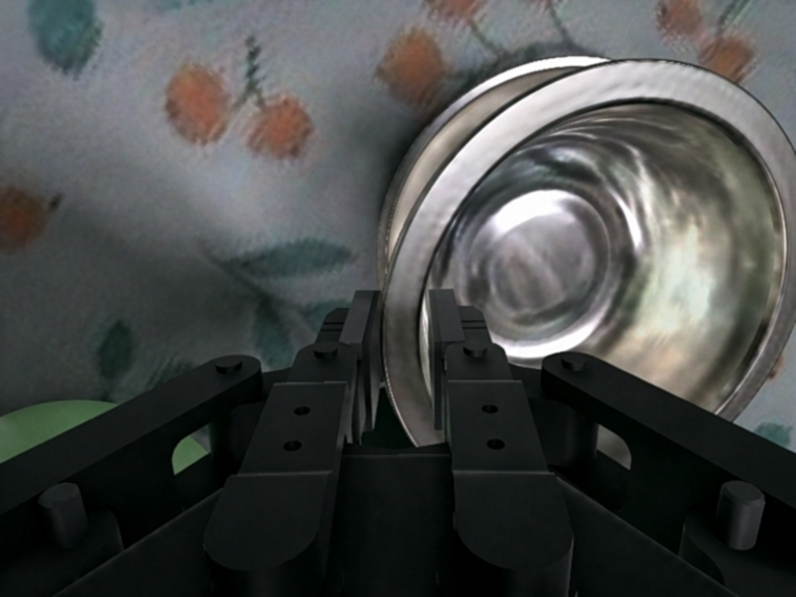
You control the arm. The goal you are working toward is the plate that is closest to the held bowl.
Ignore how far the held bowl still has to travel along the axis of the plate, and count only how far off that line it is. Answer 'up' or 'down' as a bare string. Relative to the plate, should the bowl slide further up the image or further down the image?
up

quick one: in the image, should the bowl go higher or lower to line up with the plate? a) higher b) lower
a

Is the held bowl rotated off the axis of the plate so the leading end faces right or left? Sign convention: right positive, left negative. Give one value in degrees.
-8

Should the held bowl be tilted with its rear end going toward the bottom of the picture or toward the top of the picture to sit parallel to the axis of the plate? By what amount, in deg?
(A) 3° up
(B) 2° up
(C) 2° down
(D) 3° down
A

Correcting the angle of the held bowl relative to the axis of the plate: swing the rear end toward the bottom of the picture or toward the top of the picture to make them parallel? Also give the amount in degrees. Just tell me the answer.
3° up

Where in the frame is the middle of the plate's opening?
(563, 256)

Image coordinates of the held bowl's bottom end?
(538, 267)

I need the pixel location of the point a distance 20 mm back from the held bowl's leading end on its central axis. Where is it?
(567, 285)

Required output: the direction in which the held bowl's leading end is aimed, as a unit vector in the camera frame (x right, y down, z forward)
[-0.25, -0.34, 0.91]

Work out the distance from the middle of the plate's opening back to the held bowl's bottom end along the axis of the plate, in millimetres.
11.3

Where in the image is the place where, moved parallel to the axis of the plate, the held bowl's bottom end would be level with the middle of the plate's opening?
(527, 259)

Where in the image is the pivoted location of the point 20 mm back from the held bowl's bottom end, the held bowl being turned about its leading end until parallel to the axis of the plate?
(559, 282)

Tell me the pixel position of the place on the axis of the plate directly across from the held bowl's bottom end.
(575, 263)
